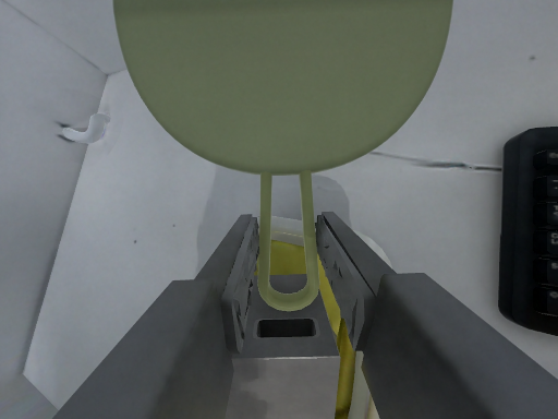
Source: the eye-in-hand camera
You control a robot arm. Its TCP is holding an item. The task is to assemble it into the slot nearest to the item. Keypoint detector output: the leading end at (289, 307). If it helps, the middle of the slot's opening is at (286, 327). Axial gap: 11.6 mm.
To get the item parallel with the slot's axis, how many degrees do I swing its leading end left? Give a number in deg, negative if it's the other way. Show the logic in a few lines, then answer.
Leading end at (289, 307)
50 mm back along its center line: (285, 180)
If it were straight, that would be at (285, 181)
The difference has a component of 0.1 px left
At about 2.91 px/mm, that's 0.1 / 2.91 = 0.0 mm
Its back end leans asin(0.0 / 50) = 0° that way
Answer: 0

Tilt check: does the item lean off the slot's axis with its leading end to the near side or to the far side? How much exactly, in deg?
near side, 14 degrees
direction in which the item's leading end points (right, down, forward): [0.03, 1.00, 0.06]
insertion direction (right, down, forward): [0.04, 0.95, 0.30]
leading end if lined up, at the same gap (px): (285, 306)
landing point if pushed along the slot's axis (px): (289, 329)
